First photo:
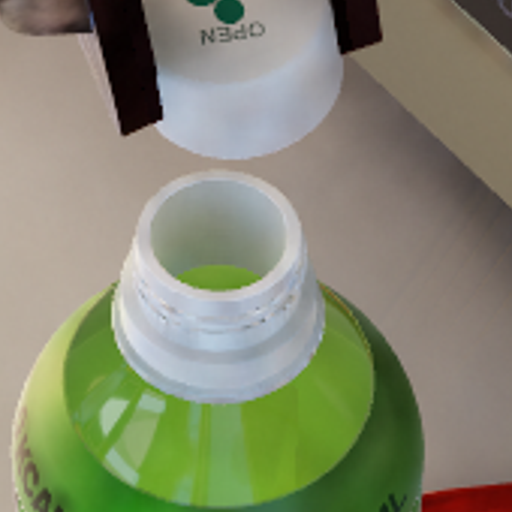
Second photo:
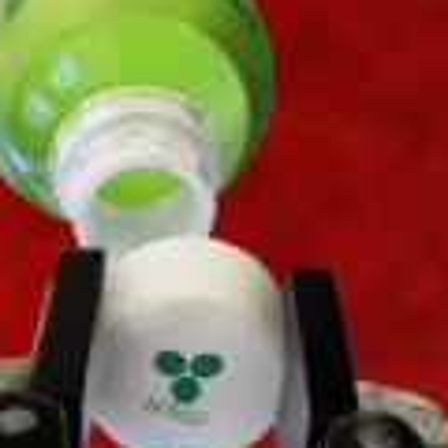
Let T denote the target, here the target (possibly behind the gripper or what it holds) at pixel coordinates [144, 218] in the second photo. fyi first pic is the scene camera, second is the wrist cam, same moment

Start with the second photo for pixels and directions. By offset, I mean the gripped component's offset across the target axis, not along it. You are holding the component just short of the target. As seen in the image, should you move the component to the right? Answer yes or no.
No

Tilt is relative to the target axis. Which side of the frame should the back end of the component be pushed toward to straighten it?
Right

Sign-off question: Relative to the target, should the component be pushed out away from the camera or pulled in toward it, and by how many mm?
Out away from the camera, 1 mm

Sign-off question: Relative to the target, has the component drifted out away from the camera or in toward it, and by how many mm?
In toward the camera, 1 mm
